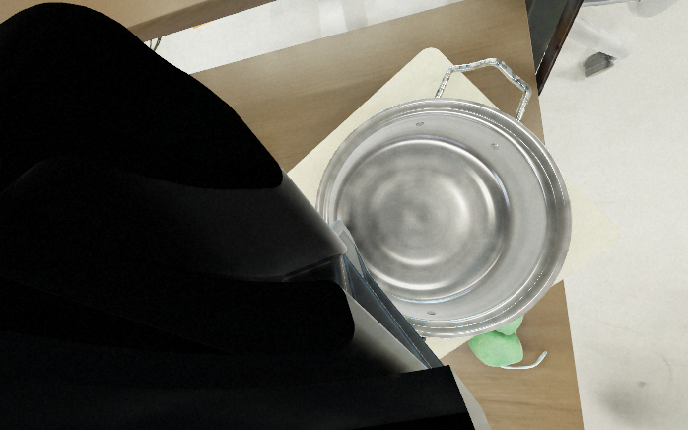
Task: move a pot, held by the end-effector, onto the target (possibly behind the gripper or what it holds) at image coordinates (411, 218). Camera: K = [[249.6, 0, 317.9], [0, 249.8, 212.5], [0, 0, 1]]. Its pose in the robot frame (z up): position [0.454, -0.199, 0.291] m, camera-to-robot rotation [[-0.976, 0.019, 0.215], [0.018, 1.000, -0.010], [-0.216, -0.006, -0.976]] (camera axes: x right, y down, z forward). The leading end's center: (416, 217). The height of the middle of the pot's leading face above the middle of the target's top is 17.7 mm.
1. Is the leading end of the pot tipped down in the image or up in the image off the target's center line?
Down
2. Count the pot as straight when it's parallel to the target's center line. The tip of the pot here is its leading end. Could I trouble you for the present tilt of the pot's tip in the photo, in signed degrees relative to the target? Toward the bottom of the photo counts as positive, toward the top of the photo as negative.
+3°
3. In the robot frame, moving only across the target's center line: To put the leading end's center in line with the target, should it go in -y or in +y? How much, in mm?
+y, 0.7 mm
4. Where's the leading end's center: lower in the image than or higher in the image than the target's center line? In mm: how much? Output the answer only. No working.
Higher, 0.7 mm
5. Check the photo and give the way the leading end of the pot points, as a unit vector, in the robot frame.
[0.06, 0.05, -1.00]
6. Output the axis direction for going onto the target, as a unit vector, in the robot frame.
[0.00, 0.00, -1.00]
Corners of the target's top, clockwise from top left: (250, 204), (431, 41), (630, 237), (391, 391)
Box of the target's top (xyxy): [250, 41, 630, 391]
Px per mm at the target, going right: 1.8
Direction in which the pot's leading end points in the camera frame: [0.16, 0.06, 0.99]
